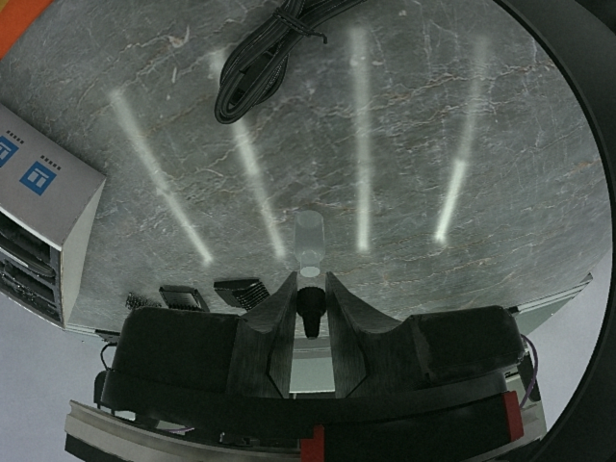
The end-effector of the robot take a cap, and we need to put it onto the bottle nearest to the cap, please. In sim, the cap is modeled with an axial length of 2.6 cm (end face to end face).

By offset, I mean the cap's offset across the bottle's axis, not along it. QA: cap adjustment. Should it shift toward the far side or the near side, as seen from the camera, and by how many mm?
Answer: Far side, 7 mm

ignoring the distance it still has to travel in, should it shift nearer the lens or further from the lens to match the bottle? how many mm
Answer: further from the lens, 7 mm

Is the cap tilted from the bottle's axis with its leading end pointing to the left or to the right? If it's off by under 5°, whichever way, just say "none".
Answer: none

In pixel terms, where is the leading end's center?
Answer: [311, 293]

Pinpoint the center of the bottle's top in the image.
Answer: [310, 272]

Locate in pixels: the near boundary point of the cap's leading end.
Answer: [310, 286]

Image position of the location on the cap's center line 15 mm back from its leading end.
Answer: [311, 319]

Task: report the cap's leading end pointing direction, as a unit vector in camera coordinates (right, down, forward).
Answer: [-0.02, -0.75, 0.66]

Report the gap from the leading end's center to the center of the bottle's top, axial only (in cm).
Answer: 1.8 cm

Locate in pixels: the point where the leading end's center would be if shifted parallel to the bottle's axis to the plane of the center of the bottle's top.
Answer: [310, 265]

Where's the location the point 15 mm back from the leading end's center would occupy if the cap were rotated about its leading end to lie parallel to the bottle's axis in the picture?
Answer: [311, 319]
